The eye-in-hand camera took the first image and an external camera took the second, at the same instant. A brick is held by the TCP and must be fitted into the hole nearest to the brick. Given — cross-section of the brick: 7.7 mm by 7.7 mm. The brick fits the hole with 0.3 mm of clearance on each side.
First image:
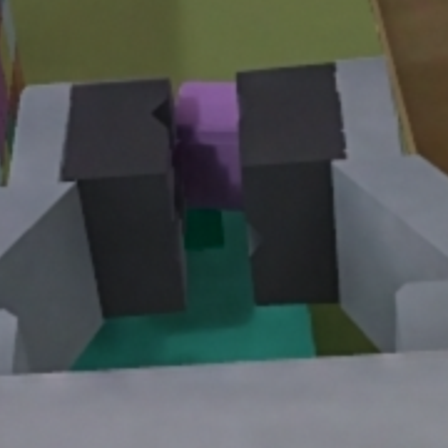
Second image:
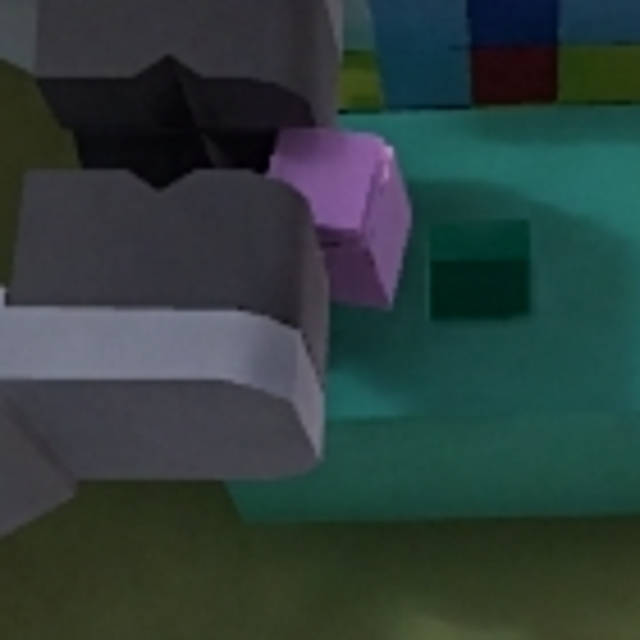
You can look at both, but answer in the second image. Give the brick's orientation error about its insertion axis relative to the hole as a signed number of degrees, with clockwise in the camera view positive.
12.1°
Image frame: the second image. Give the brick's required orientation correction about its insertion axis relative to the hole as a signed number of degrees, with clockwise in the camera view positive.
-12.1°
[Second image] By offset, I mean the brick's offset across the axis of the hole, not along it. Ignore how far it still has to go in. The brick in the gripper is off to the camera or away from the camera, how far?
To the camera, 4 mm.
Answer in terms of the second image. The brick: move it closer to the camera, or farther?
Farther
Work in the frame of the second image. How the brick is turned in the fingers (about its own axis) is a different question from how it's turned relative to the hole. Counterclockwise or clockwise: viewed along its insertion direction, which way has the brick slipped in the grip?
It has slipped clockwise in the grip.
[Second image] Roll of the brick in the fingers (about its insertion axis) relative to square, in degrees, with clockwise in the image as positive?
9.5°
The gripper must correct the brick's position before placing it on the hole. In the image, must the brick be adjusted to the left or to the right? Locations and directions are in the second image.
To the right
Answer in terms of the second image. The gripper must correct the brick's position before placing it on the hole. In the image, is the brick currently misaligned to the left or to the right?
To the left
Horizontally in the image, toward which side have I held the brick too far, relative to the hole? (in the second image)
The left.
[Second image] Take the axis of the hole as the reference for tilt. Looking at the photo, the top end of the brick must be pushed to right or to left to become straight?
right
